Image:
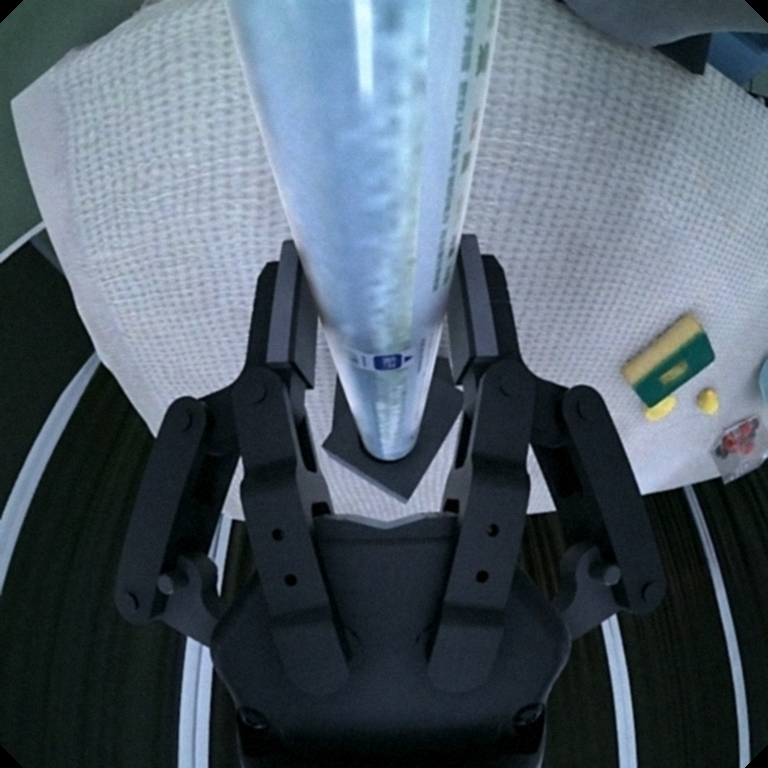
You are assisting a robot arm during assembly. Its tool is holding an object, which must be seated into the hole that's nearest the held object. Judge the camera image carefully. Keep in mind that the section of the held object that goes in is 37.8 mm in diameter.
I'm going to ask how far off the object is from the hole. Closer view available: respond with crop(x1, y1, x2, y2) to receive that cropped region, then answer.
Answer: crop(290, 320, 450, 480)
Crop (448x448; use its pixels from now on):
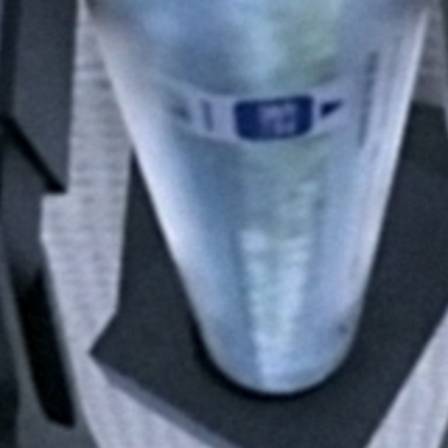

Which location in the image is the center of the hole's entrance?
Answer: (269, 321)

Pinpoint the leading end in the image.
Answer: (278, 317)

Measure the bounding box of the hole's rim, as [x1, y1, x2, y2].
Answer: [186, 243, 351, 402]

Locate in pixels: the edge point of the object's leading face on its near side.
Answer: (277, 393)

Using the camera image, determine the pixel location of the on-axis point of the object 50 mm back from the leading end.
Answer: (274, 252)

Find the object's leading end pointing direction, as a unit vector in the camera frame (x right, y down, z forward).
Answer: [0.03, 0.38, 0.92]

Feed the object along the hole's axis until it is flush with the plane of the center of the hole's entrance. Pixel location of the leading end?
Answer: (278, 321)

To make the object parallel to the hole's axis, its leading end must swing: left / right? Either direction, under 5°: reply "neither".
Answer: neither

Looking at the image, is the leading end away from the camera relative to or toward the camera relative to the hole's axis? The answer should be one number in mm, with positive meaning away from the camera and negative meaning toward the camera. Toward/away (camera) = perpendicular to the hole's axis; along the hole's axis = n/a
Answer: 0.1
